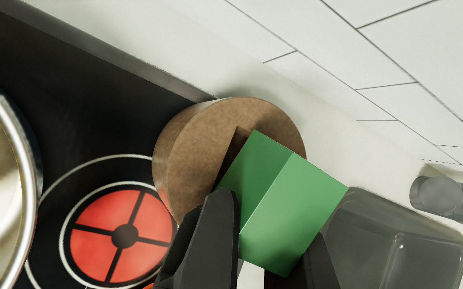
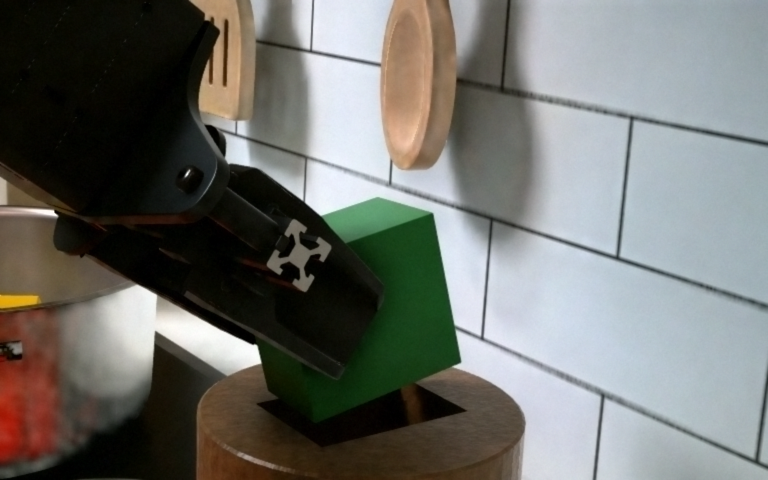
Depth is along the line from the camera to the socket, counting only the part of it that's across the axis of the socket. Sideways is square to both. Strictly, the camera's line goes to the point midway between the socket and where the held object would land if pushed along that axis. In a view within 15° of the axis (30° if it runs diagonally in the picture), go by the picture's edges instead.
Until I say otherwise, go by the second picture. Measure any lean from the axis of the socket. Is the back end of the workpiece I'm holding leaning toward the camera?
Yes.
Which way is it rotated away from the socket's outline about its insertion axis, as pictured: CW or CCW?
CW
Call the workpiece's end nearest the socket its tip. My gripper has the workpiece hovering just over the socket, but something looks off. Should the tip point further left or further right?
Further left.
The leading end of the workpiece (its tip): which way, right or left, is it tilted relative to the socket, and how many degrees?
Right, 13°
